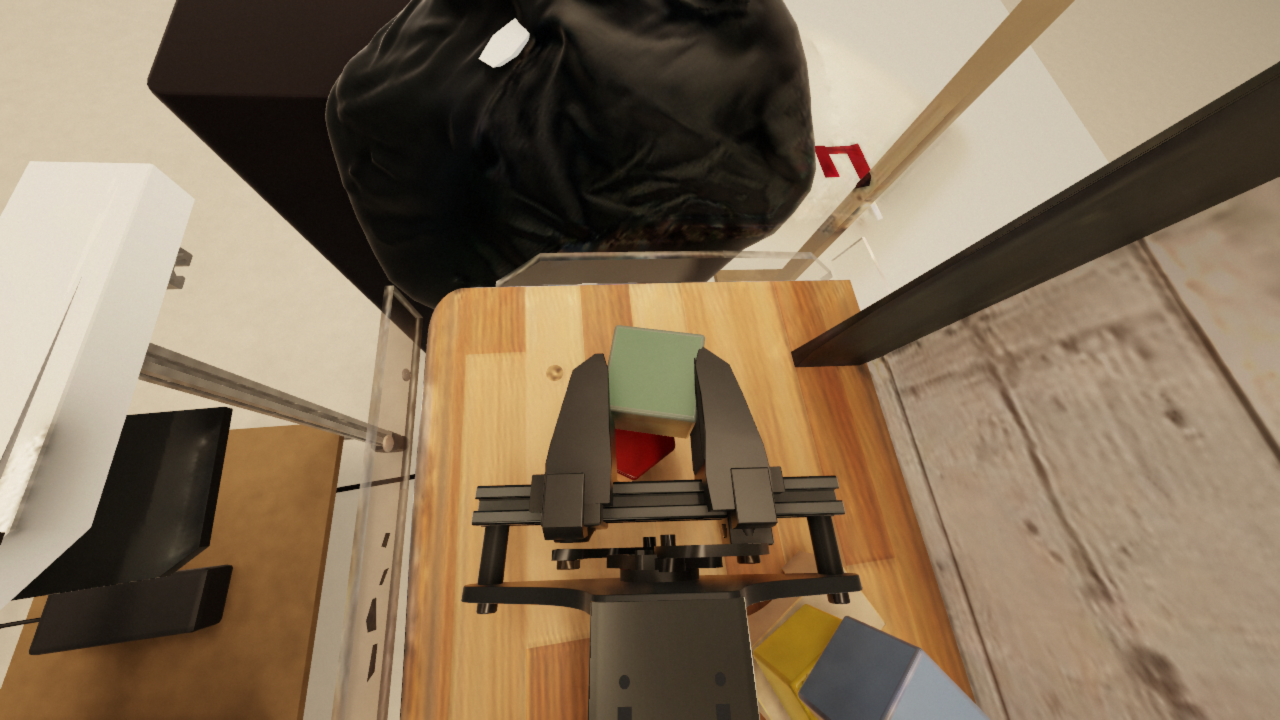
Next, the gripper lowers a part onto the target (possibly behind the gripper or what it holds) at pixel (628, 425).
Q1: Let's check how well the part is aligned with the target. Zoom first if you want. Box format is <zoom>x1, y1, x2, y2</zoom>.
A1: <zoom>530, 300, 750, 520</zoom>
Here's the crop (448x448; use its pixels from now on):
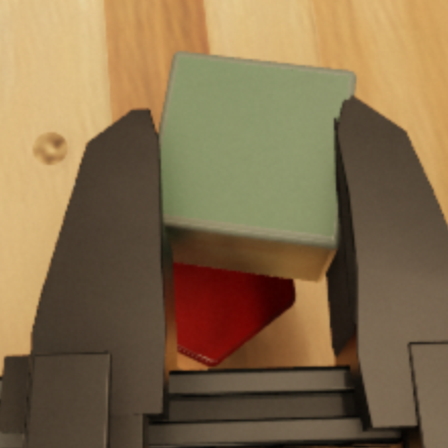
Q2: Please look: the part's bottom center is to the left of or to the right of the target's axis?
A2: right
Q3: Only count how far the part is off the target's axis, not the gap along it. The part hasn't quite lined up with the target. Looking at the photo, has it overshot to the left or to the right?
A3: It has overshot to the right.
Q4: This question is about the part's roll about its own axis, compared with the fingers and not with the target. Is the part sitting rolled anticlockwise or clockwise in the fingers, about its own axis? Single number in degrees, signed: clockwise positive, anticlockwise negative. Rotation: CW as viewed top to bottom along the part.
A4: 10
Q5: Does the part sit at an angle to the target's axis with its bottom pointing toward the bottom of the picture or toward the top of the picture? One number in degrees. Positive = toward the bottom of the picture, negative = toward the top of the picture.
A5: 2
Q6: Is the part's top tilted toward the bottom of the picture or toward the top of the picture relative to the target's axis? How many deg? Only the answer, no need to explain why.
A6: up, 2°
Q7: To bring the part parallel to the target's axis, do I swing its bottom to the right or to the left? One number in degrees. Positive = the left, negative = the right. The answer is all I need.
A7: 10
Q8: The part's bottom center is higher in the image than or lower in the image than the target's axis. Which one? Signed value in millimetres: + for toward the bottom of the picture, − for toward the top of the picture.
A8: -8.0
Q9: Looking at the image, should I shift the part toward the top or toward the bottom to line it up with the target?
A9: Shift it toward the bottom of the image.
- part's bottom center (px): [251, 195]
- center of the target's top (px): [201, 256]
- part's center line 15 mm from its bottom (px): [250, 169]
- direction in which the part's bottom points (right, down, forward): [0.04, 0.38, 0.92]
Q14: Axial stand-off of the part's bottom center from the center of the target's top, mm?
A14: Can't tell exactly from nearly end-on: probably 8 to 25 mm. A side view would help.
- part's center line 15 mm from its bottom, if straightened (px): [266, 172]
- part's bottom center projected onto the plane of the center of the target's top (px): [236, 218]
